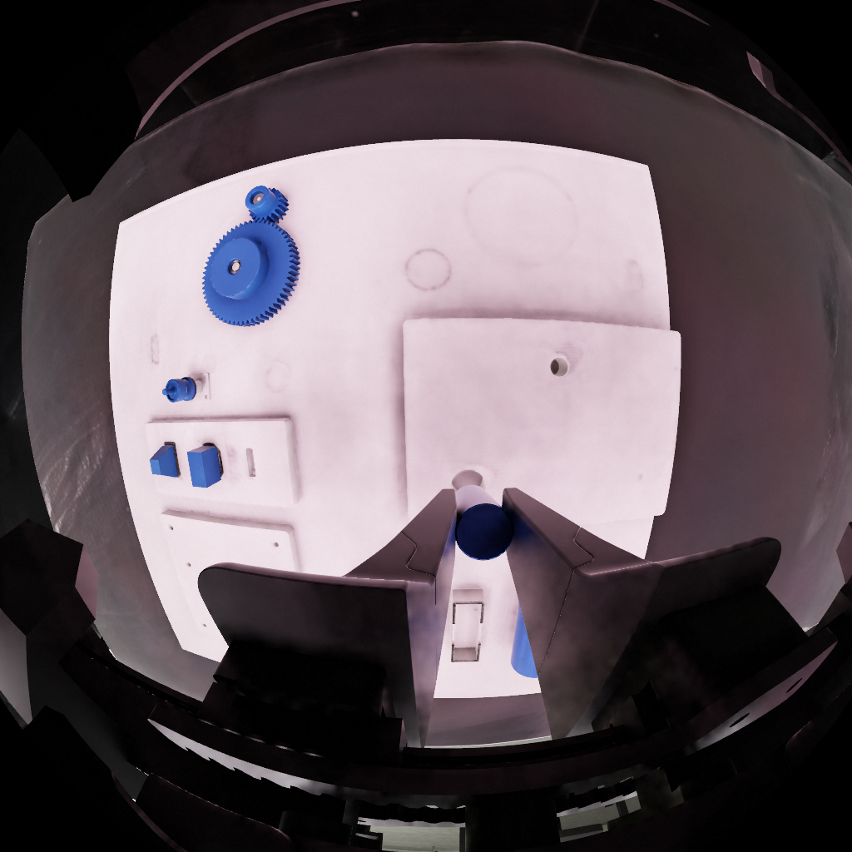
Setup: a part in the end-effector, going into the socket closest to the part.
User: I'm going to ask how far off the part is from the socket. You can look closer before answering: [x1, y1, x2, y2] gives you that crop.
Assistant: [320, 410, 550, 640]
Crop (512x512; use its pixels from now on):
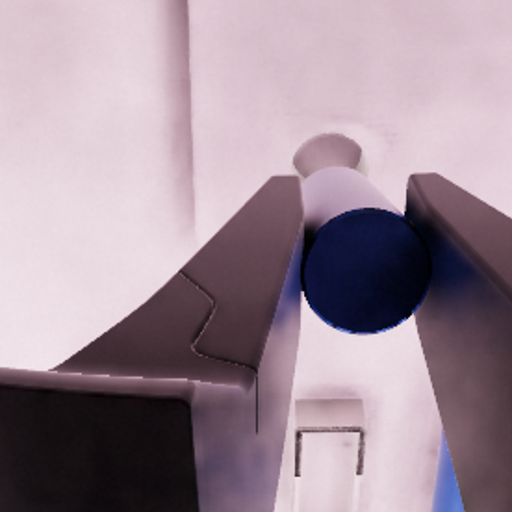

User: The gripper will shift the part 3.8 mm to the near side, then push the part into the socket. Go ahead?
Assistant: No. That move goes the wrong way. Swing the part's tail end 2.7 deg left and 13.4 deg to the far side, pivoting on its leading end. Move the part 3.8 mm to the far side. Then guide it straight in.
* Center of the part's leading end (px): x=336, y=209
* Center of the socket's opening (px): x=329, y=169
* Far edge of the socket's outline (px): x=335, y=204
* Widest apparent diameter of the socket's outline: 77 px
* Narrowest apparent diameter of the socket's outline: 72 px
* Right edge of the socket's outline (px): x=367, y=162
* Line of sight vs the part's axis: 10.0 deg
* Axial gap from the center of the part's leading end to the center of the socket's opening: 31.8 mm
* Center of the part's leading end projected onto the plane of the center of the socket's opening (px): x=326, y=154
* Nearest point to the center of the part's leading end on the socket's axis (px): x=339, y=227
